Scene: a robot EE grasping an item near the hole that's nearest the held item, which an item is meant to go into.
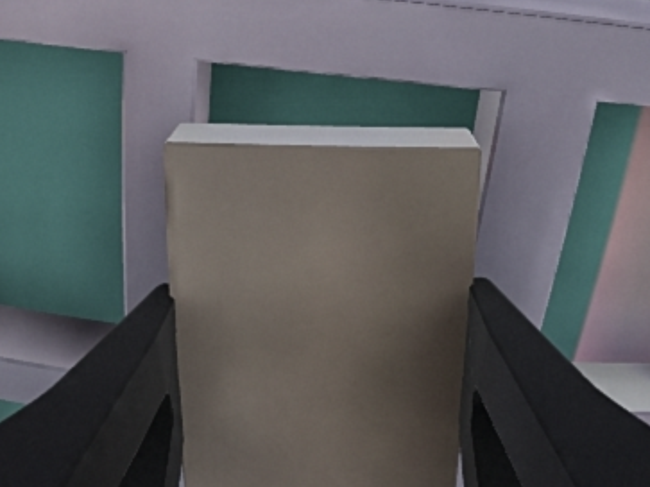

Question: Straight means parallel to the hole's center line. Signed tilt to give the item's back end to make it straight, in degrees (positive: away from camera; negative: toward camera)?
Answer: +10°
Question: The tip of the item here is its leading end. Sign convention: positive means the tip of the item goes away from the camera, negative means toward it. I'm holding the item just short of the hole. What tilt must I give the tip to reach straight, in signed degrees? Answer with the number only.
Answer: -10
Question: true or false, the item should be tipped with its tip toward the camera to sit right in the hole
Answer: true
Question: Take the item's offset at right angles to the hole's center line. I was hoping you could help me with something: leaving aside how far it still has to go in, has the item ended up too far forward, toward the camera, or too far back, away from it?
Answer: back
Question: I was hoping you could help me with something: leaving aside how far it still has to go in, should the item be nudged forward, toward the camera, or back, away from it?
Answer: forward
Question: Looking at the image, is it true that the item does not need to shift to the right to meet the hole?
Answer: No
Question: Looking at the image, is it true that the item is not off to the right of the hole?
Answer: Yes
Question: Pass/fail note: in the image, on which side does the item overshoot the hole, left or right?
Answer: Left
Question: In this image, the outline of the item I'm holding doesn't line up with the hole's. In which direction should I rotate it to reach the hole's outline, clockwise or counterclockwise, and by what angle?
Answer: Clockwise, 5°.
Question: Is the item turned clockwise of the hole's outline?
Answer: No.
